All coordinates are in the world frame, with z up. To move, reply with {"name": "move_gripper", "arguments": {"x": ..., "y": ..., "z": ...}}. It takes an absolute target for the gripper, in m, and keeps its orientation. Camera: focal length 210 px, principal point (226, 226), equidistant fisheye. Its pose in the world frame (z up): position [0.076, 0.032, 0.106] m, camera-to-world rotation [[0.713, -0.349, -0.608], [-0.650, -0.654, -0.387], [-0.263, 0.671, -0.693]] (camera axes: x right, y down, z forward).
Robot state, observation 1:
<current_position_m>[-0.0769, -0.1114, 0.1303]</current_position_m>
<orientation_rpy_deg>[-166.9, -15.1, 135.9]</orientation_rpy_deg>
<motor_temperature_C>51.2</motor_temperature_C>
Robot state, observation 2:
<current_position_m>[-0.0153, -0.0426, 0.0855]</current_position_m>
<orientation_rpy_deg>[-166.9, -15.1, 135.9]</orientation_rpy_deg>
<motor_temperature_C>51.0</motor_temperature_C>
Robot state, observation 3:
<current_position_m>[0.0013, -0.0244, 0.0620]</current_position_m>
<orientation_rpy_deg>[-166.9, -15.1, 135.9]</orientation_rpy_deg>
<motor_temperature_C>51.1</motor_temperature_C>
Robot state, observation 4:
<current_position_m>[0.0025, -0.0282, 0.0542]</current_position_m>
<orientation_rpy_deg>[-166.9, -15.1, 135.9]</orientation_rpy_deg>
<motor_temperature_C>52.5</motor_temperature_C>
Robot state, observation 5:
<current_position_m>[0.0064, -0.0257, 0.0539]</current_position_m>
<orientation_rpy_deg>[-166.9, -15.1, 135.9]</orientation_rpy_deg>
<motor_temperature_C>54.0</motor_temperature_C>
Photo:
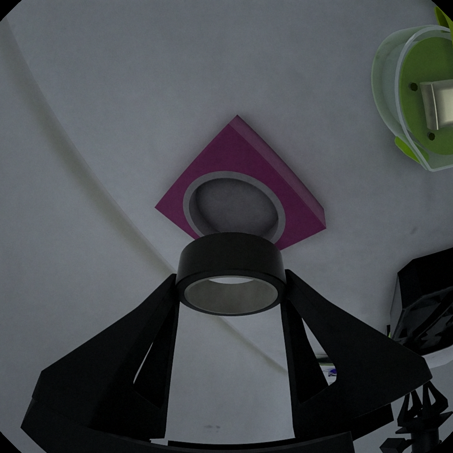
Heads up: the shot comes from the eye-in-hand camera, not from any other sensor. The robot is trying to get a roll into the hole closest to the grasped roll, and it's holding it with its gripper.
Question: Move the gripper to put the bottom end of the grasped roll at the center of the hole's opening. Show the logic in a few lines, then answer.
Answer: Now at [0.0064, -0.0257, 0.0539]
Move by [-0.0017, 0.0083, -0.0285]
x: 0.0064 - 0.0017 = 0.0047
y: -0.0257 + 0.0083 = -0.0174
z: 0.0539 - 0.0285 = 0.0254
Answer: {"name": "move_gripper", "arguments": {"x": 0.0047, "y": -0.0174, "z": 0.0254}}
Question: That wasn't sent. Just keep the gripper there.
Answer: {"name": "move_gripper", "arguments": {"x": 0.0064, "y": -0.0257, "z": 0.0539}}
